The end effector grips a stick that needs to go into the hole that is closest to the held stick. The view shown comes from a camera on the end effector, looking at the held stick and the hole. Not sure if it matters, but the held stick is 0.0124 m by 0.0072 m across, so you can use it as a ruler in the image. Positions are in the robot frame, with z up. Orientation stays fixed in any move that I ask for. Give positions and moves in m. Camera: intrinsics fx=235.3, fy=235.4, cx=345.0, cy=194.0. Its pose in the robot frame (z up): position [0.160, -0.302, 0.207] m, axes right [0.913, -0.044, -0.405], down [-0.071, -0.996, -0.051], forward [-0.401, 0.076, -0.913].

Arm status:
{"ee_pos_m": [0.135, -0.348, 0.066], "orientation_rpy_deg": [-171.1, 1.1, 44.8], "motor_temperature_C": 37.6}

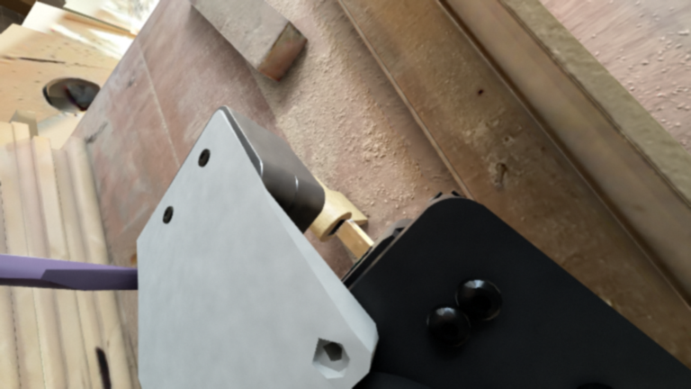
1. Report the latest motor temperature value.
37.6 C
